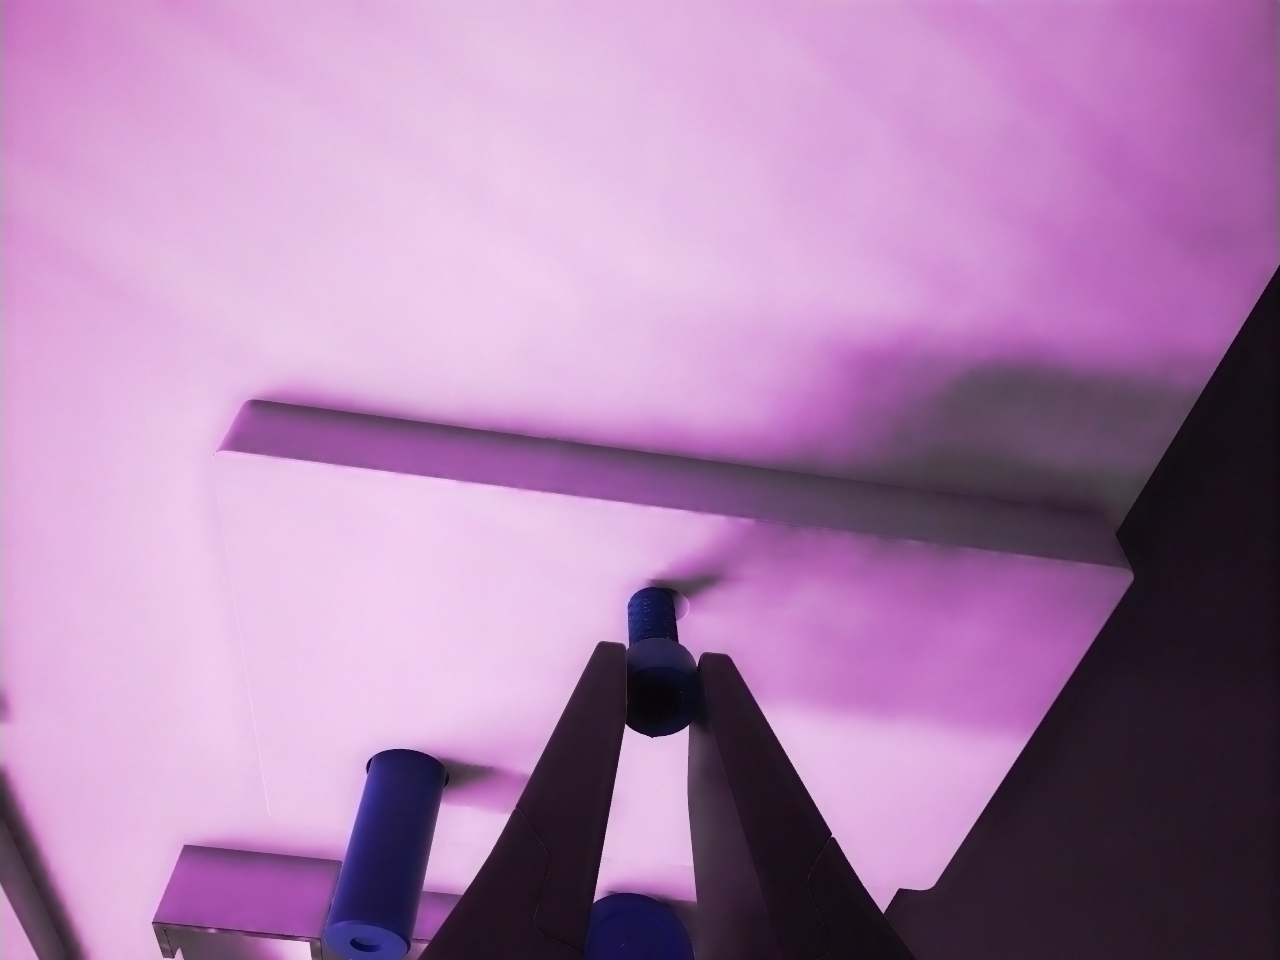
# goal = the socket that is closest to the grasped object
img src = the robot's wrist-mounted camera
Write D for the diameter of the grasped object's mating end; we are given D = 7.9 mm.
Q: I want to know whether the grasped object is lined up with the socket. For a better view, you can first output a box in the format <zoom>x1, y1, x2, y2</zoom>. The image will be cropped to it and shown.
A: <zoom>510, 480, 800, 770</zoom>
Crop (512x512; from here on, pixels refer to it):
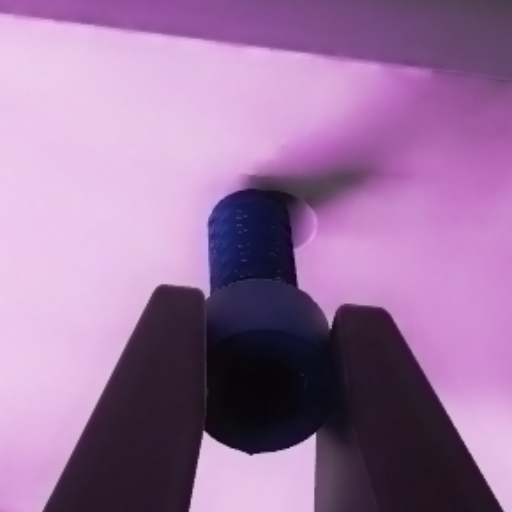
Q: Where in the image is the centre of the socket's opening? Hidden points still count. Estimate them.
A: (270, 223)
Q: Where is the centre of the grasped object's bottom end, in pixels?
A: (248, 222)
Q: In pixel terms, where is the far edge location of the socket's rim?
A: (269, 254)
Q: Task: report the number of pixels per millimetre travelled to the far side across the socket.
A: 7.1
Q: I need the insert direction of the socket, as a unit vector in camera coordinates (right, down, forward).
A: [0.03, -0.64, 0.77]
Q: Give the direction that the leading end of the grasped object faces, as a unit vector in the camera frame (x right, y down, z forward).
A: [-0.03, -0.38, 0.92]
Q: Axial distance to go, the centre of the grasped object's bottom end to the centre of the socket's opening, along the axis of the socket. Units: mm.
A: 3 mm
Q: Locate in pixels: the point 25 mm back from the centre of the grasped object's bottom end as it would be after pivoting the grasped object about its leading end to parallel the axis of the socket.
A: (242, 437)
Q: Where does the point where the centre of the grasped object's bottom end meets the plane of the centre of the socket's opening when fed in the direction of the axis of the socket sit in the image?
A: (249, 203)
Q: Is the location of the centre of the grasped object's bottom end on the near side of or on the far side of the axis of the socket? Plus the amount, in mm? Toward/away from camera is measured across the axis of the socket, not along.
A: Near side, 3 mm
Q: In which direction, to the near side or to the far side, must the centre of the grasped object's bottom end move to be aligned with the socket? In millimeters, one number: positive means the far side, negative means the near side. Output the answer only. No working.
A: 3
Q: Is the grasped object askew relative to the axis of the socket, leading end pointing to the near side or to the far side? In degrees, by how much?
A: Far side, 17°
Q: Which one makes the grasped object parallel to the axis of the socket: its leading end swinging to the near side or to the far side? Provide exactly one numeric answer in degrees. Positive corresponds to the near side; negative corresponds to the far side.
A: 17
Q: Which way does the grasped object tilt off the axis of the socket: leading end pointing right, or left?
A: Left
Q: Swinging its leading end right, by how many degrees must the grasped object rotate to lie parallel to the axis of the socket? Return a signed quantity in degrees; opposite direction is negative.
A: 3
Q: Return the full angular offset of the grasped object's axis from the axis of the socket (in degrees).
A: 17°
